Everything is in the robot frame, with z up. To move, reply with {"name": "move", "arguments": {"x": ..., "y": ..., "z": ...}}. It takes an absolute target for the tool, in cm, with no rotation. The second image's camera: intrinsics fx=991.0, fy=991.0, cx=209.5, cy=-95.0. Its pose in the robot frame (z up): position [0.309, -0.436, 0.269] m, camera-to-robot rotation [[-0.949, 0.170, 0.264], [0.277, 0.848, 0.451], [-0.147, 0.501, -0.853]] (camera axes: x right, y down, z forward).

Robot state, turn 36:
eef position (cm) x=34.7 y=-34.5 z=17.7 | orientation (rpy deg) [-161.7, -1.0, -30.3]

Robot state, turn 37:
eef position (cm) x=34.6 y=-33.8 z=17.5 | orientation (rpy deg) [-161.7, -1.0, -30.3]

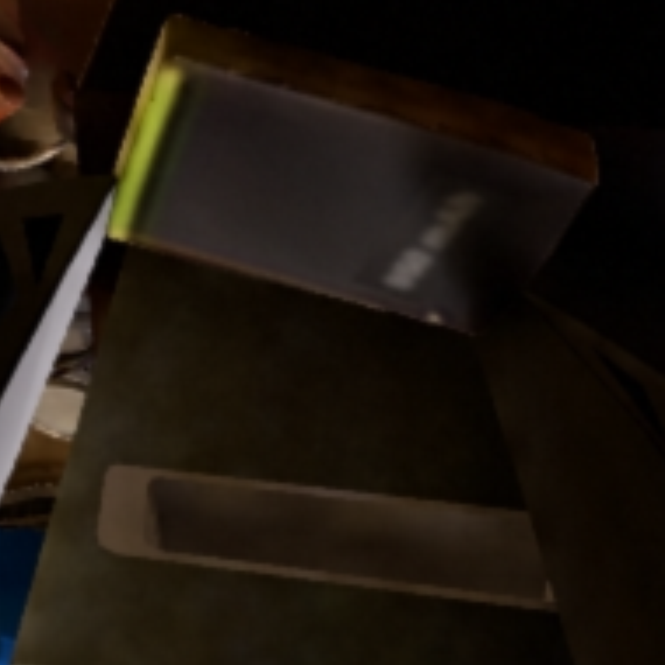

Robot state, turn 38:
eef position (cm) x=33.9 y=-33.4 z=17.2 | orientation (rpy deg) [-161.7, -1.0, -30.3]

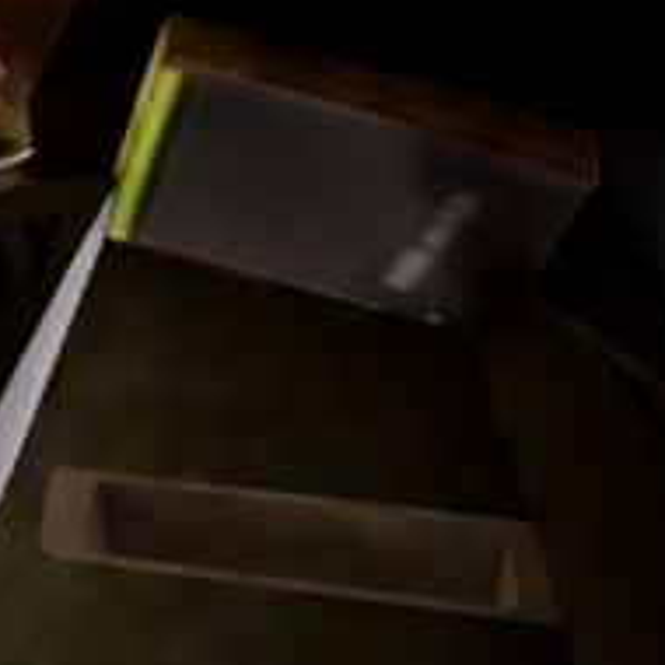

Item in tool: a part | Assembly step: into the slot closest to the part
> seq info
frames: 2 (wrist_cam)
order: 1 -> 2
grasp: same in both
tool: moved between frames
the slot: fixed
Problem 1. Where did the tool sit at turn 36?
x=34.7 y=-34.5 z=17.7
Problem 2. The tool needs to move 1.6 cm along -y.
{"name": "move", "arguments": {"x": 33.9, "y": -35.0, "z": 17.2}}
